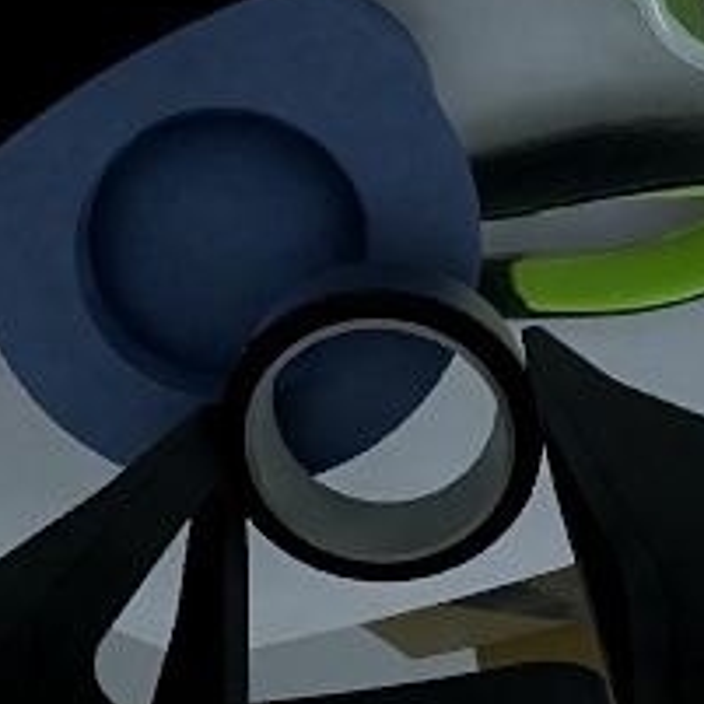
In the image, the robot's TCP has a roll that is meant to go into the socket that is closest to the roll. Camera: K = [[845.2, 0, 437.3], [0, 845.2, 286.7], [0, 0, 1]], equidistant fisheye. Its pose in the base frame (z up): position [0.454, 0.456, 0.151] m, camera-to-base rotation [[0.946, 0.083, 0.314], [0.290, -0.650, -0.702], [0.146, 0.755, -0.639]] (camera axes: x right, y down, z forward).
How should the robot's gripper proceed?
Tilt the roll's back end 9° right and 2° away from the camera, pivoting on its leading end. Shift the roll 26.4 mm left and 25.6 mm toward the camera. Then slide it straight in.
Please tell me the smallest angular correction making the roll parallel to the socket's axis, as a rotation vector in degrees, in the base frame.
[1, 8, -5]
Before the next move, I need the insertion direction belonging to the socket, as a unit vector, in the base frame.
[0.11, -0.52, -0.85]
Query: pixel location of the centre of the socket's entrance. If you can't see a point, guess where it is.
[221, 259]
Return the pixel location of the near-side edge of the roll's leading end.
[380, 260]
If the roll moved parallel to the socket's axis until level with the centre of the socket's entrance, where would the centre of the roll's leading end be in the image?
[379, 388]
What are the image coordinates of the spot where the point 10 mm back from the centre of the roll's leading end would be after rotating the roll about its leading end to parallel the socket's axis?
[390, 429]
